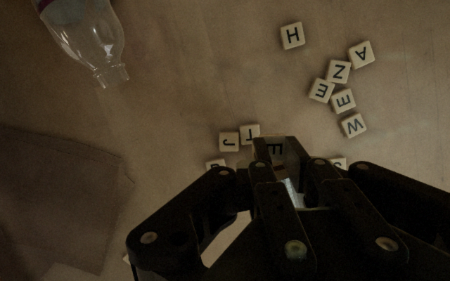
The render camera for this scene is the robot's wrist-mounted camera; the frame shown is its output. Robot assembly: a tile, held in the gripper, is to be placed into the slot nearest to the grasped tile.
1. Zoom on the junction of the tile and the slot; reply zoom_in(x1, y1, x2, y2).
zoom_in(230, 100, 330, 200)
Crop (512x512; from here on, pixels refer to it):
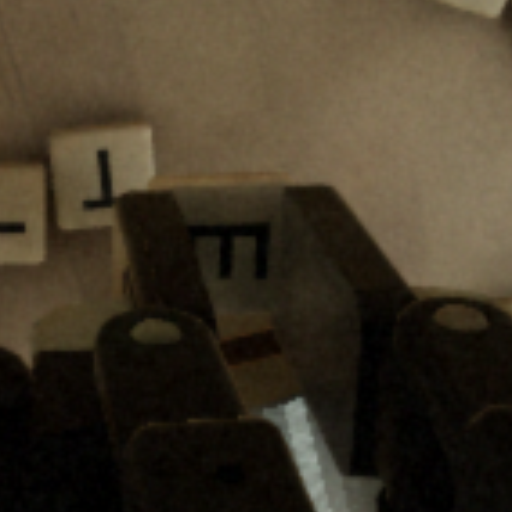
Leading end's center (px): [217, 310]
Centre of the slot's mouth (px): [226, 353]
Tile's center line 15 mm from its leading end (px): [221, 206]
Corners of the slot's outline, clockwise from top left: [140, 362], [303, 320], [318, 343], [147, 387]
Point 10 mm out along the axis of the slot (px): [210, 289]
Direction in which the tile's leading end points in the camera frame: [0.04, 0.93, 0.36]
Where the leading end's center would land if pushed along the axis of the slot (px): [236, 381]
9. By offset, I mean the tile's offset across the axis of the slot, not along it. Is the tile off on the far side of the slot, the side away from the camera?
No
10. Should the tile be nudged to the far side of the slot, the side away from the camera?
Yes
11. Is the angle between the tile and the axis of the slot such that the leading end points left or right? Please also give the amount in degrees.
Left, 15°
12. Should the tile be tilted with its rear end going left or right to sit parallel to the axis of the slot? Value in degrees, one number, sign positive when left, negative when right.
15
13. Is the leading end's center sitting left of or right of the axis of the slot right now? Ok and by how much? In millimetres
Right, 0.3 mm
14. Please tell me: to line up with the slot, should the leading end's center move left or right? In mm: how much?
Left, 0.3 mm
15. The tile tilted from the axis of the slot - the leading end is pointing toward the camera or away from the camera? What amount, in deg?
Away, 7°
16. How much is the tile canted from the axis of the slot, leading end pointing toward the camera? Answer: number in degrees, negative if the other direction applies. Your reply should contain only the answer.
-7
